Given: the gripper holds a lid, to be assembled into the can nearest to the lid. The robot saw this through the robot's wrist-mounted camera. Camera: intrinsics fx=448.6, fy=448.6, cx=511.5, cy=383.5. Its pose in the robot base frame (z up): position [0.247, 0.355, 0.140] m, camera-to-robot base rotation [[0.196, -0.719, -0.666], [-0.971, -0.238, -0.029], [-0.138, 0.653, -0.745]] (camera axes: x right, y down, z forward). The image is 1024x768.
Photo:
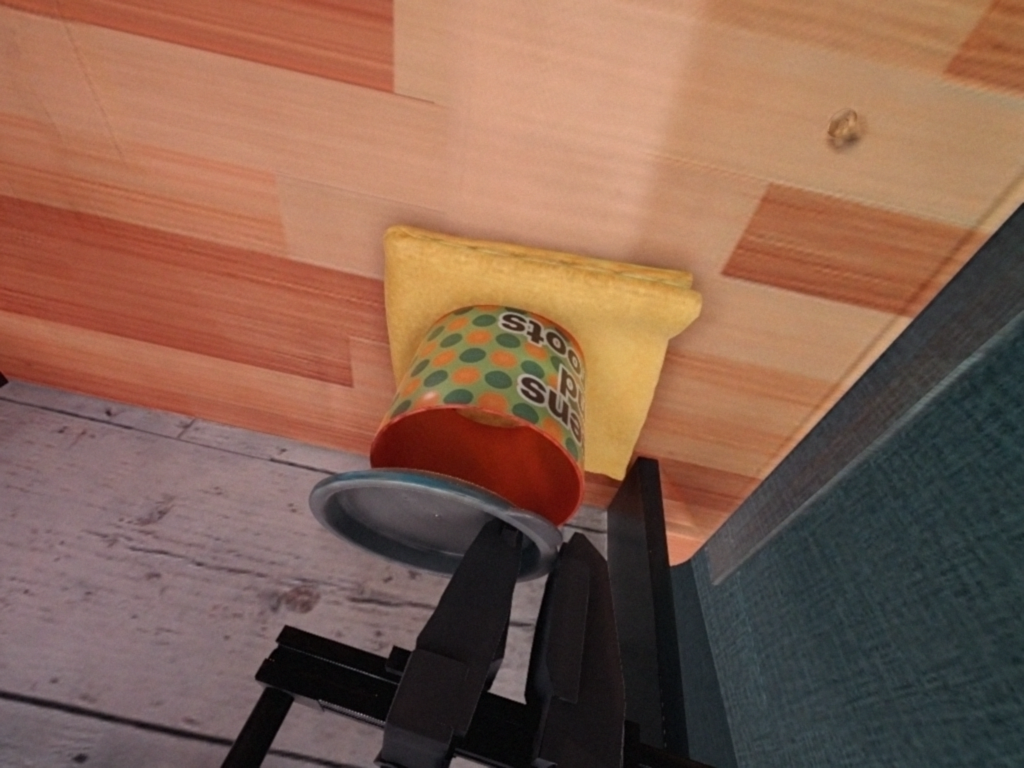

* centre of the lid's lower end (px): [439, 516]
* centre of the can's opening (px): [474, 483]
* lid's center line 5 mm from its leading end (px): [434, 534]
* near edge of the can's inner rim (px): [496, 413]
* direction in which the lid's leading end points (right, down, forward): [0.18, -0.76, 0.63]
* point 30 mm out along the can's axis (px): [450, 583]
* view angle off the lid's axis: 69.3°
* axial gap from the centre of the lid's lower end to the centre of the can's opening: 12.9 mm
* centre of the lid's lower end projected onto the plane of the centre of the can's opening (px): [450, 478]
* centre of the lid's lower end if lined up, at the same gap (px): [465, 522]

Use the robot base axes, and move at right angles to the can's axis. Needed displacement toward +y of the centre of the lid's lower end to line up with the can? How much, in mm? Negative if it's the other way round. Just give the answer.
-7.3

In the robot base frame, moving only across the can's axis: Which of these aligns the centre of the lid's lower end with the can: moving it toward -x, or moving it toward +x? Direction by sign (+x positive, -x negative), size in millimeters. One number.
0.4

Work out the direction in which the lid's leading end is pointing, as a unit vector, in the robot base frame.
[0.16, -0.01, -0.99]

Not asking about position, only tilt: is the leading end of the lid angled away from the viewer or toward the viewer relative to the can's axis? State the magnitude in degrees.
toward, 9.4°

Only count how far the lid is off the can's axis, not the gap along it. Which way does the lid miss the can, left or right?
left

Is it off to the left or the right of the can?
left

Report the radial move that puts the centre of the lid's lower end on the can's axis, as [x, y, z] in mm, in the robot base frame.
[0.4, -7.3, 0.0]

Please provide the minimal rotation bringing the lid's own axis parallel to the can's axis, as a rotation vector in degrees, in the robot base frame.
[0, 9, 0]
